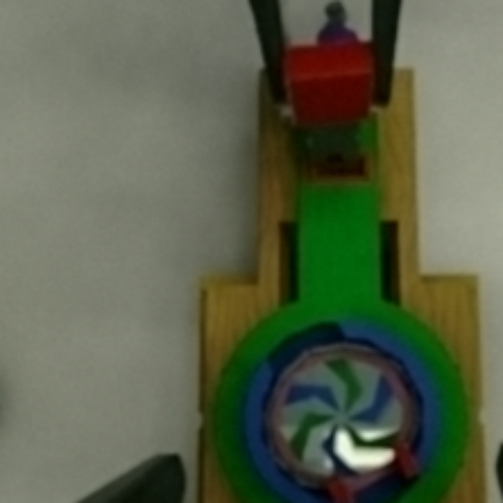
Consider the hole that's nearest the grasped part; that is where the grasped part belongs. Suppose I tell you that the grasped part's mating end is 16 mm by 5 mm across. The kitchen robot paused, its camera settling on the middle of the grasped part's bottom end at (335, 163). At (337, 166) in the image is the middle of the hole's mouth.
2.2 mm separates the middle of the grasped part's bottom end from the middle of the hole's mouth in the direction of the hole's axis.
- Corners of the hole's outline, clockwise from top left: (312, 158), (363, 157), (363, 175), (312, 176)
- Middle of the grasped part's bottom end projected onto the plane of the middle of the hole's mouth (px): (335, 166)

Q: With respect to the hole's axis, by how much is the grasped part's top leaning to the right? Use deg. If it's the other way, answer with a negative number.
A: -1.0

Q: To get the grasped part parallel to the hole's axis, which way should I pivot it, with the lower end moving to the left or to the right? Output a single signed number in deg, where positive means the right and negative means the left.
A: -1.0

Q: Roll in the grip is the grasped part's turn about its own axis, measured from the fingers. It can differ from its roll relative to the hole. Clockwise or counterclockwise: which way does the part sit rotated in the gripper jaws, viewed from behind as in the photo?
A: Counterclockwise

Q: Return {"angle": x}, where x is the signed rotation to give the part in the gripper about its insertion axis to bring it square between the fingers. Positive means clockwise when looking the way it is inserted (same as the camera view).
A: {"angle": 5.2}

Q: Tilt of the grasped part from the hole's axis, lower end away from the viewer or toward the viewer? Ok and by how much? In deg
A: Toward, 2.4 degrees

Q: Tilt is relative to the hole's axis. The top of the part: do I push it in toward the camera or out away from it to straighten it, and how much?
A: In toward the camera, 2.4 degrees

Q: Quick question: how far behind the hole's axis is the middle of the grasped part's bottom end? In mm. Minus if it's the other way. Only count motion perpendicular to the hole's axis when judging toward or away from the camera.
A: 0.1
